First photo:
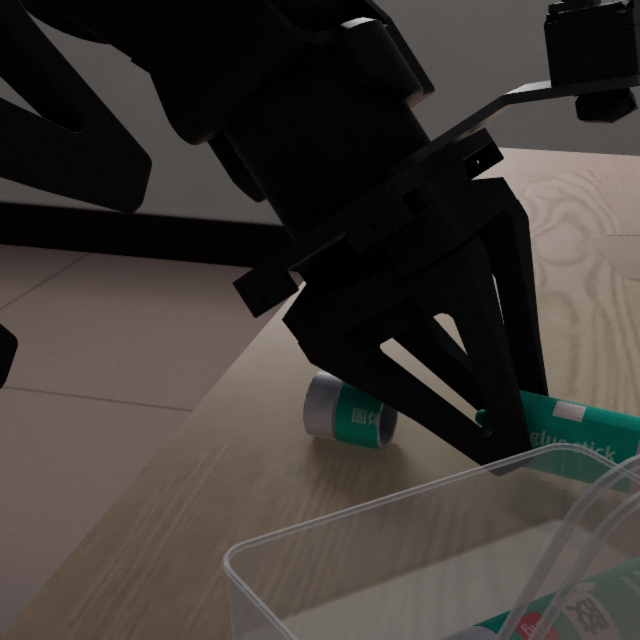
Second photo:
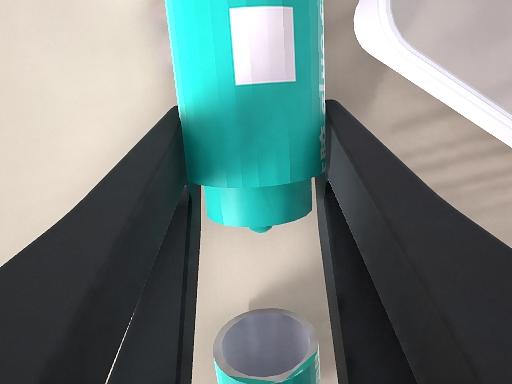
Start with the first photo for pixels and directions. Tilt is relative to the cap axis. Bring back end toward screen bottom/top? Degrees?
Toward screen top, 3°

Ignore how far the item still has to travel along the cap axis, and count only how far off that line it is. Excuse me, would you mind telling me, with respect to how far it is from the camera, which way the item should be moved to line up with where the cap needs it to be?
Farther from the camera

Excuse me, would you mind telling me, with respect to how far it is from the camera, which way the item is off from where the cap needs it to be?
Too near the camera

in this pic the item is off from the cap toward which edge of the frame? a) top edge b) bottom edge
a
